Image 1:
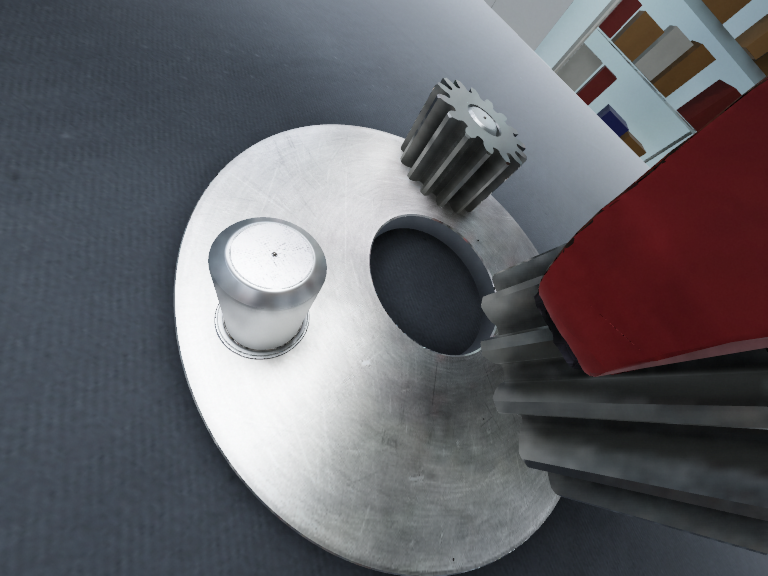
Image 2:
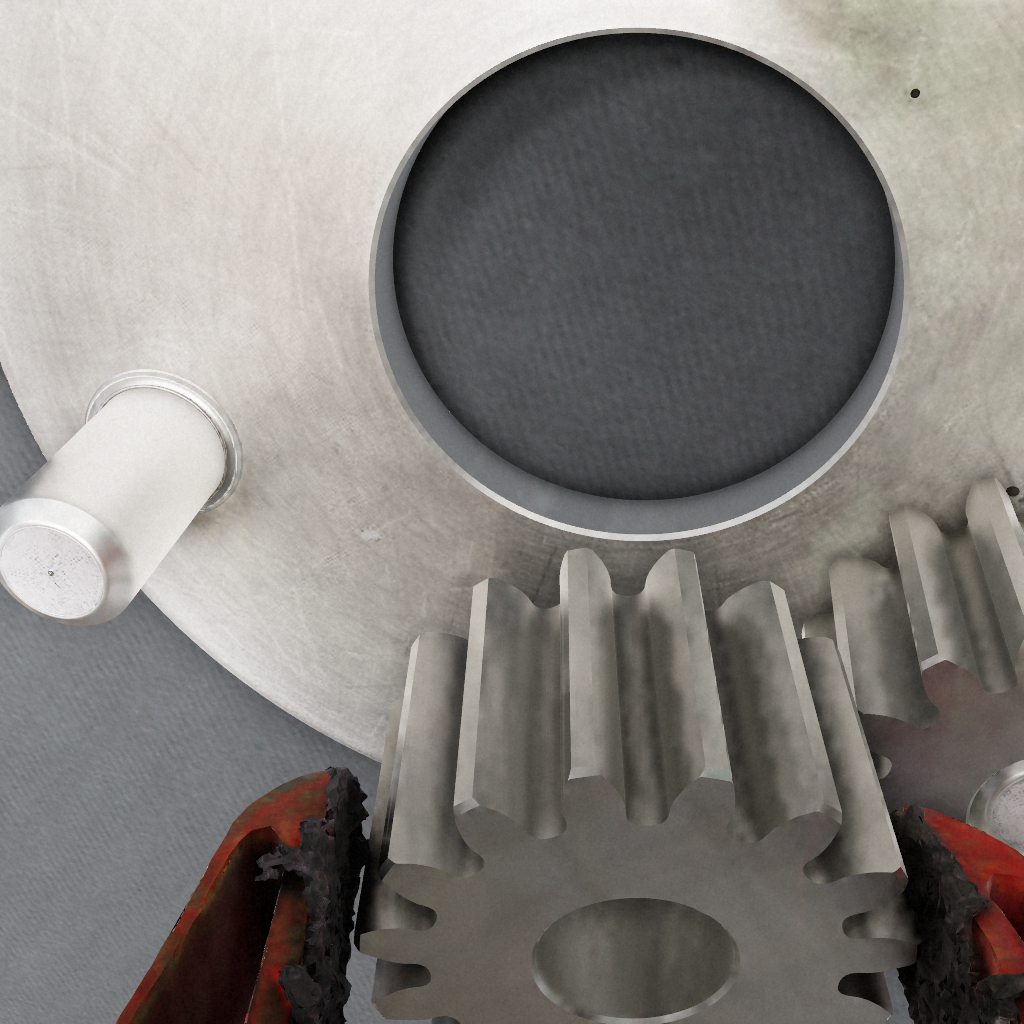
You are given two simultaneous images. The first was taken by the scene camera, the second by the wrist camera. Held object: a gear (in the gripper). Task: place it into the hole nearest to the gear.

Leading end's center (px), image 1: (546,364)
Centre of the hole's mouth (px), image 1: (440,277)
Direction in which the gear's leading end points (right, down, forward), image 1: [-0.55, 0.34, 0.76]
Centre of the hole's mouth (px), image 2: (629,313)
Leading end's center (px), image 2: (619,727)
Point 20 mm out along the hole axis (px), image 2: (610,403)
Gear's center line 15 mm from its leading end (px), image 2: (627,857)
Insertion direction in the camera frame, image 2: [0.16, -0.51, 0.84]
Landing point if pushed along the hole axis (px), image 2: (637,585)
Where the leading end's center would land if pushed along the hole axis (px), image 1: (465,377)
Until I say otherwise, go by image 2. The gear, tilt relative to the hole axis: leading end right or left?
Left
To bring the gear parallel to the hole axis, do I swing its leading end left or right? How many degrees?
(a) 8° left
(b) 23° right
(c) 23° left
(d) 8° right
d
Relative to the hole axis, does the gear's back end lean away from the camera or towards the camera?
Away
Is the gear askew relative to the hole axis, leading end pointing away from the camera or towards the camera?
Towards
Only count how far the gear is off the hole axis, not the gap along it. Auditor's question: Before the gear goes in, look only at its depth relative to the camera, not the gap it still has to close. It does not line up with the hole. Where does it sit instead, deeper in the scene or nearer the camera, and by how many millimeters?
Deeper in the scene, 31.2 mm
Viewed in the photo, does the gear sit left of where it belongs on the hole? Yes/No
No
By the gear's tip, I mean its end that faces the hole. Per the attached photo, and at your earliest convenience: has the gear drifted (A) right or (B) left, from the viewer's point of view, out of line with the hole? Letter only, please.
A
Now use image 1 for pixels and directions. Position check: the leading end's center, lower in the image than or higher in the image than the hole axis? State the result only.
Lower
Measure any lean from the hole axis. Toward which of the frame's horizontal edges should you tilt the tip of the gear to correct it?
Toward the bottom edge
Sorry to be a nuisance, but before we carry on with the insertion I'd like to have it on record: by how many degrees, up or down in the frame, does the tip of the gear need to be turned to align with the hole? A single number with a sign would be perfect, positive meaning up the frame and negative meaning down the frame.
-6°
